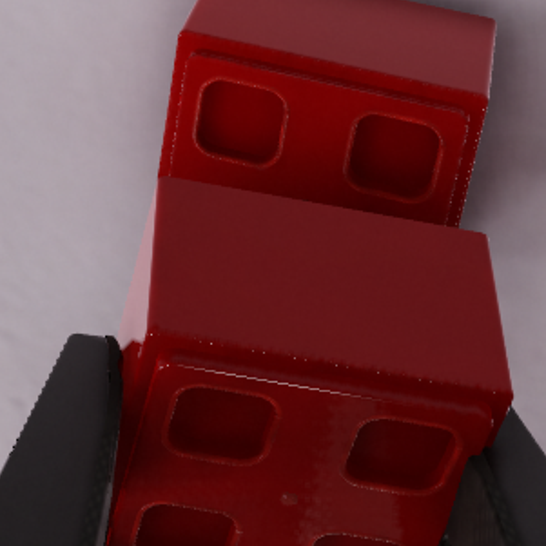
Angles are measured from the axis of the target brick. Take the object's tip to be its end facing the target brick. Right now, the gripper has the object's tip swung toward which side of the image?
Left
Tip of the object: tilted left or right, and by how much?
Left by 12°
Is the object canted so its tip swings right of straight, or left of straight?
Left
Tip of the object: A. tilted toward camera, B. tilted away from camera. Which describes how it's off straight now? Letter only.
A
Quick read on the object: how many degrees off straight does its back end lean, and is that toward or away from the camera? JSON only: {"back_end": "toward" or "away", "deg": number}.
{"back_end": "away", "deg": 10}
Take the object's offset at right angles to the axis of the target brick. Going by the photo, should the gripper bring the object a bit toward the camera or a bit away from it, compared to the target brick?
A bit toward the camera, 6.3 mm.
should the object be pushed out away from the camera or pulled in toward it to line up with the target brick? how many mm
pulled in toward the camera, 6.3 mm
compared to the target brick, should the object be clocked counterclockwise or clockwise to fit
counterclockwise
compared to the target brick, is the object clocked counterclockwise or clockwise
clockwise
